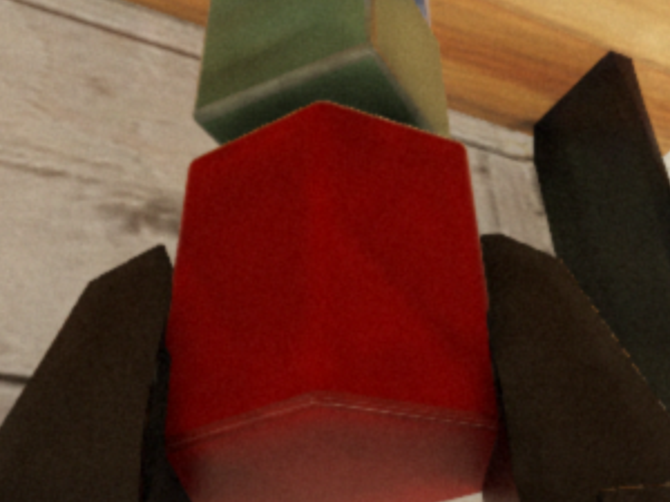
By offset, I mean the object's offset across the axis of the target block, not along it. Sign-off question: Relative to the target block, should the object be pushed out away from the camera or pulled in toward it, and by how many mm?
In toward the camera, 2.8 mm
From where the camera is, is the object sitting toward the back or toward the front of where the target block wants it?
back
